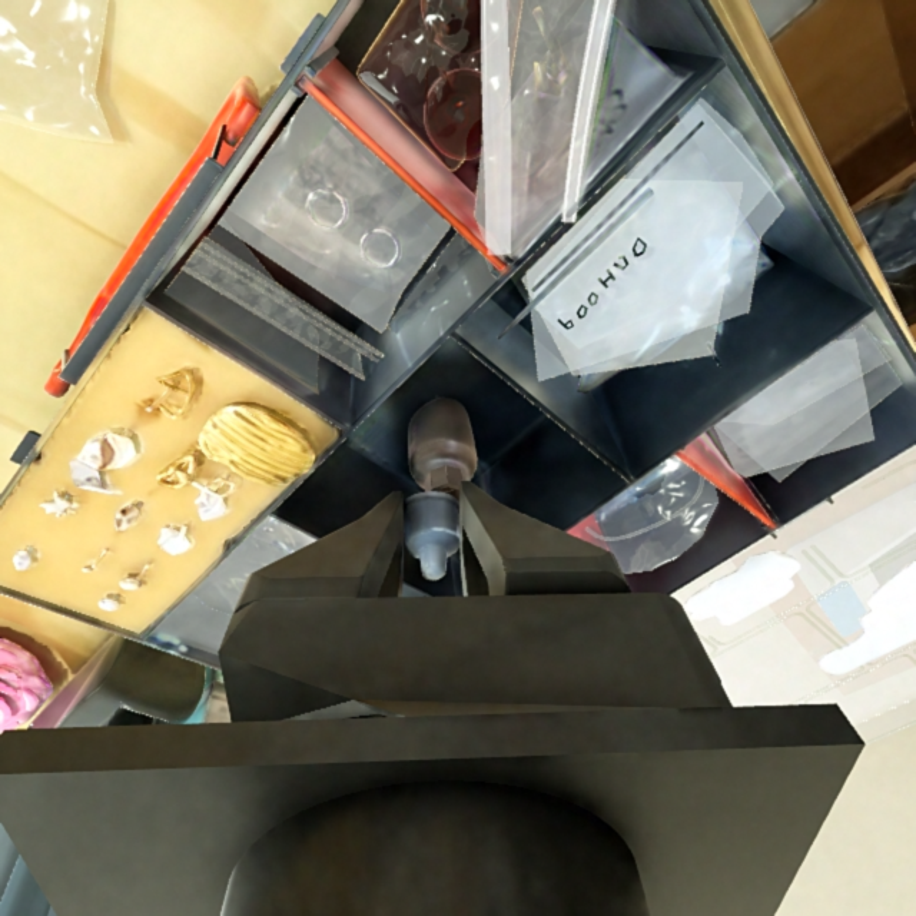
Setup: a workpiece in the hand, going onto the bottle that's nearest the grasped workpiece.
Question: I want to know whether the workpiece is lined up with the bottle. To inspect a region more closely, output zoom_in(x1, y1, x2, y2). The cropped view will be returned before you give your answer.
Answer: zoom_in(300, 410, 490, 600)
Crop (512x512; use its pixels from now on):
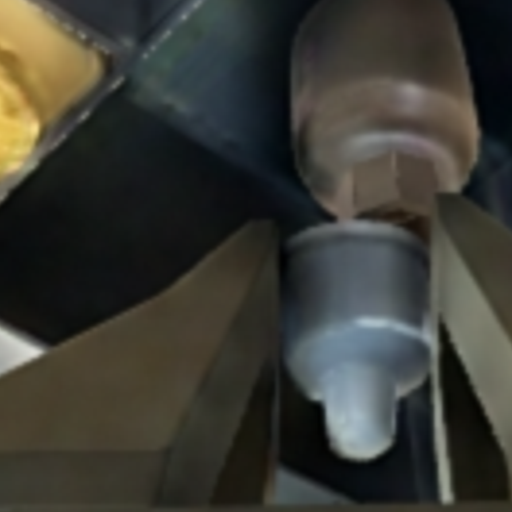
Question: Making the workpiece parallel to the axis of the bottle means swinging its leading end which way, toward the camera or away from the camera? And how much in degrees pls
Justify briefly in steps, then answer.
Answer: If it were straight, the workpiece would be seen about 44° from end-on
It's seen about 55° from end-on
Its rear end leans 55 - 44 = 11° away from the camera, so its leading end points toward the camera
Answer: 11 degrees away
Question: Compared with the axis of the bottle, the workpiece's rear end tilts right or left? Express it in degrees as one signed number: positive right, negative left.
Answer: -2
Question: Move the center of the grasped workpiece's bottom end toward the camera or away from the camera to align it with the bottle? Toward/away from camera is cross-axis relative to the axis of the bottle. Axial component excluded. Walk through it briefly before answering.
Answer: Leading end at (351, 264), bottle at (398, 242)
Gap along the axis ≈ 5.8 mm
Pushed straight on, it lands at (348, 227)
Its miss has a component of 20.6 px toward the camera
Scale that way ≈ 6.65 px/mm
Offset = 20.6 / 6.65 = 3.1 mm
Answer: Away
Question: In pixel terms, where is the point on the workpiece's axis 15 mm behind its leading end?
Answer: (358, 387)
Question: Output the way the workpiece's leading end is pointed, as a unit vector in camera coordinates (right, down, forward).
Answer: [-0.07, -0.77, 0.63]
